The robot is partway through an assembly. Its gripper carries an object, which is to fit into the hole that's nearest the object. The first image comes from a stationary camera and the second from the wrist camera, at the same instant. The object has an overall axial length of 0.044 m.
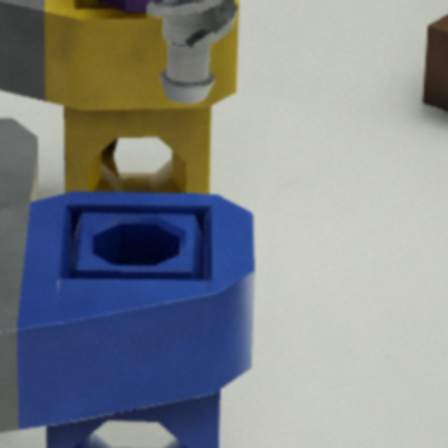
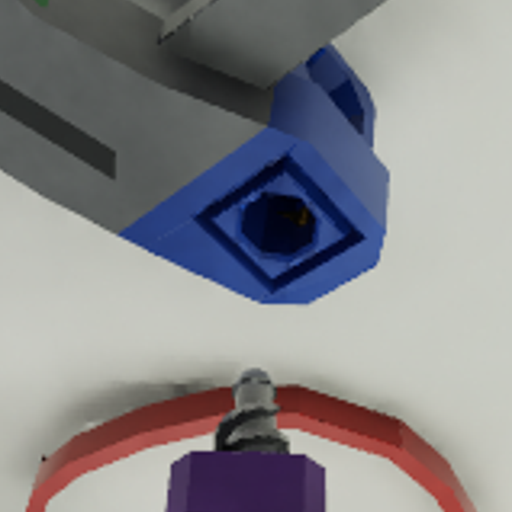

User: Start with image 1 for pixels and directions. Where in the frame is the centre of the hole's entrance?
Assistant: (136, 240)
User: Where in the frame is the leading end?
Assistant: (185, 97)
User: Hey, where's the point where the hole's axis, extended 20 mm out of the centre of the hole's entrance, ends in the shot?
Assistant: (136, 109)
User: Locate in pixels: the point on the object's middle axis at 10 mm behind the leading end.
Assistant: (190, 24)
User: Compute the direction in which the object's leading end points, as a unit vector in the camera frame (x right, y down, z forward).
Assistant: [-0.02, 0.87, 0.50]
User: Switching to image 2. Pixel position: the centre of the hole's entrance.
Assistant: (277, 228)
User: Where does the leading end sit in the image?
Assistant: (255, 379)
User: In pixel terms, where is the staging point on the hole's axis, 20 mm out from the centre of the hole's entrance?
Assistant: (264, 312)
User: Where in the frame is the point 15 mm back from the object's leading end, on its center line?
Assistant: (251, 453)
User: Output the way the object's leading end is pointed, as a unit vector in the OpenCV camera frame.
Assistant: [0.04, -0.79, 0.61]
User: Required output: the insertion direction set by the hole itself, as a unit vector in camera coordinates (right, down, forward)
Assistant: [0.12, -0.79, 0.60]
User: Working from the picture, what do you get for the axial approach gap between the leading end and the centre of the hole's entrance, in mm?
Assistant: 25.2
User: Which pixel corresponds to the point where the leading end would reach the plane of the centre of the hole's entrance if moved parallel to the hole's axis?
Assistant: (272, 271)
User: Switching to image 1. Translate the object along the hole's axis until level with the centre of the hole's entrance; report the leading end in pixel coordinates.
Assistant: (182, 265)
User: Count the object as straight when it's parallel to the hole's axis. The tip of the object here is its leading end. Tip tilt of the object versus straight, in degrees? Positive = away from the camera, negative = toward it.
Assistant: -3°
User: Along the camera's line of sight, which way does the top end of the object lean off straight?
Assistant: Away from the camera
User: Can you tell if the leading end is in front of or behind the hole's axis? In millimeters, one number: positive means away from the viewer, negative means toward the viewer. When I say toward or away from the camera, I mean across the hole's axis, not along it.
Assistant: -6.7
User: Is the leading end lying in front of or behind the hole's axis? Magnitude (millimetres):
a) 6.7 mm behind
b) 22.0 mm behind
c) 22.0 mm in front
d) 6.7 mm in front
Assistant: d
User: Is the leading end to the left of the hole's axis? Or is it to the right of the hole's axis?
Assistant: Right
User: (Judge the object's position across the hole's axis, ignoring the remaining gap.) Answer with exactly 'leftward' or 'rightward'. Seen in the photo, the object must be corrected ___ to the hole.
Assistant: leftward
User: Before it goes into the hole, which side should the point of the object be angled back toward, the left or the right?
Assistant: It should be angled back toward the right.
